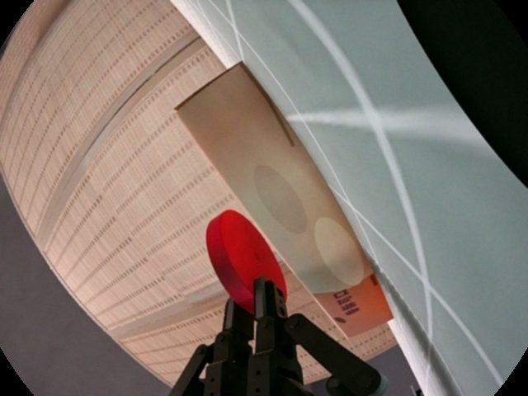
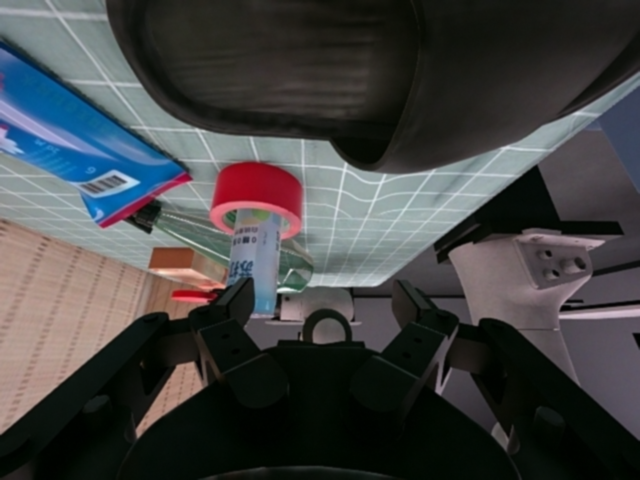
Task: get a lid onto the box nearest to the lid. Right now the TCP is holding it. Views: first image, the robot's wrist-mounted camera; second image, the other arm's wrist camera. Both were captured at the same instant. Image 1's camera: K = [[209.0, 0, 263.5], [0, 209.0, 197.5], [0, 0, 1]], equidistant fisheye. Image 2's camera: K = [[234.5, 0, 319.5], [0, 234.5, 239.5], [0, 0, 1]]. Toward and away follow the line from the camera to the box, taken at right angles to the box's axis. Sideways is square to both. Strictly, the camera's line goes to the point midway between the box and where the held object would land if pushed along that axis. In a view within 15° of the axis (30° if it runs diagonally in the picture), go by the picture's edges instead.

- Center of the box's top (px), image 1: (281, 234)
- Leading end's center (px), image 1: (257, 257)
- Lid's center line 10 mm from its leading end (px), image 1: (248, 262)
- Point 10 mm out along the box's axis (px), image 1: (271, 240)
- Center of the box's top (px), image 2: (197, 280)
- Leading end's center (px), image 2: (195, 293)
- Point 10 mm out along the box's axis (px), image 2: (196, 285)
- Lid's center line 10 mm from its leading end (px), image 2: (194, 297)
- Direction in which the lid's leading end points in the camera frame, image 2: [0.01, -0.93, 0.37]
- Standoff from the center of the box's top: 29.1 mm
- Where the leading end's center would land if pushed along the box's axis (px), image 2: (198, 281)
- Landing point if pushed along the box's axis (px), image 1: (286, 240)
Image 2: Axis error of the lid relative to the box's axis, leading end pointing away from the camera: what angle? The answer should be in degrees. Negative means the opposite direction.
0
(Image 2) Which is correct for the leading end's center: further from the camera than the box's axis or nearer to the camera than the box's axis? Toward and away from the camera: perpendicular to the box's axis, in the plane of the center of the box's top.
Further
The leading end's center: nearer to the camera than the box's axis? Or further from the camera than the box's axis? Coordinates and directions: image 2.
Further
